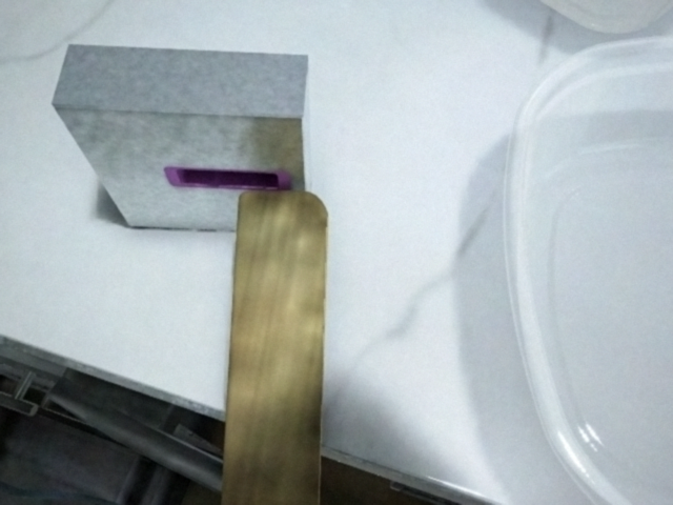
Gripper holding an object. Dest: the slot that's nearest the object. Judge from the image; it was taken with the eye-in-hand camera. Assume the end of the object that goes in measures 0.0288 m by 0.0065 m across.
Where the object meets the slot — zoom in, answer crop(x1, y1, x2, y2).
crop(80, 70, 440, 430)
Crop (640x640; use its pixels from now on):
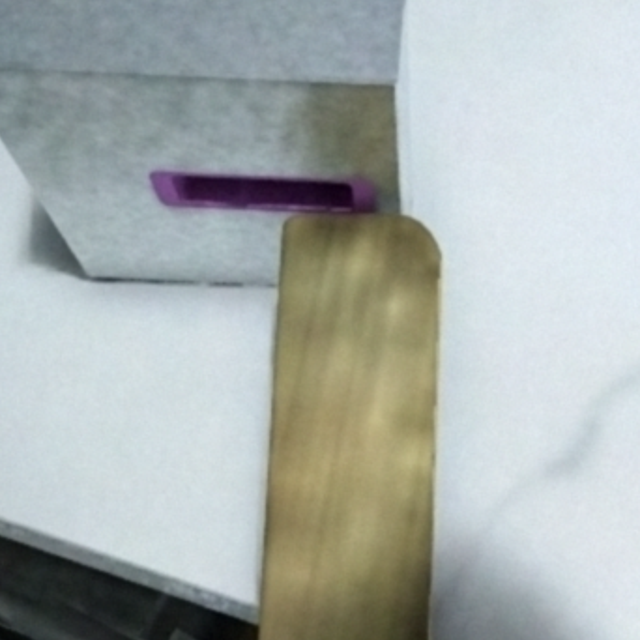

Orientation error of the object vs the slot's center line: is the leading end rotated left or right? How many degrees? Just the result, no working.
0°

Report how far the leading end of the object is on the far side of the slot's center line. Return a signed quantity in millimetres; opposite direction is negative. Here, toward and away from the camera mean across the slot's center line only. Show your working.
Leading end at [366, 219], slot at [264, 193]
Gap along the axis ≈ 1.8 mm
Pushed straight in, it lands at [366, 210]
Its miss has a component of 4.5 px to the far side
Scale that way ≈ 2.8 px/mm
Offset = 4.5 / 2.8 = 1.6 mm
Final answer: 1.6

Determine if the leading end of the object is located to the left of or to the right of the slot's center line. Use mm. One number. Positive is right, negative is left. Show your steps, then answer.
Leading end at [366, 219], slot at [264, 193]
Gap along the axis ≈ 1.8 mm
Pushed straight in, it lands at [366, 210]
Its miss has a component of 103.6 px right
Scale that way ≈ 5.56 px/mm
Offset = 103.6 / 5.56 = 18.6 mm
Final answer: 18.6

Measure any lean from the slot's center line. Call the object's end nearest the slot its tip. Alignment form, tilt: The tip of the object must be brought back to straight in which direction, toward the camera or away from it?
The tip must be brought back 5° toward the camera.

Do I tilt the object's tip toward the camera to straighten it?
Yes.

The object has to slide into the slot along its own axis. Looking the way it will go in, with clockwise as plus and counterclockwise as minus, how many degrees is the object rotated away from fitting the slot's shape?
+4°

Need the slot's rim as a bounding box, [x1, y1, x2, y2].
[169, 175, 355, 211]

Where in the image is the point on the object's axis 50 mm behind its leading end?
[348, 476]

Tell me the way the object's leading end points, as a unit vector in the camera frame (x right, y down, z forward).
[0.01, -0.87, 0.49]

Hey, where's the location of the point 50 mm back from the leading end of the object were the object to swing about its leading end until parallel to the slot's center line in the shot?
[343, 484]

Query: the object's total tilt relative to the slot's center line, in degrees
5°
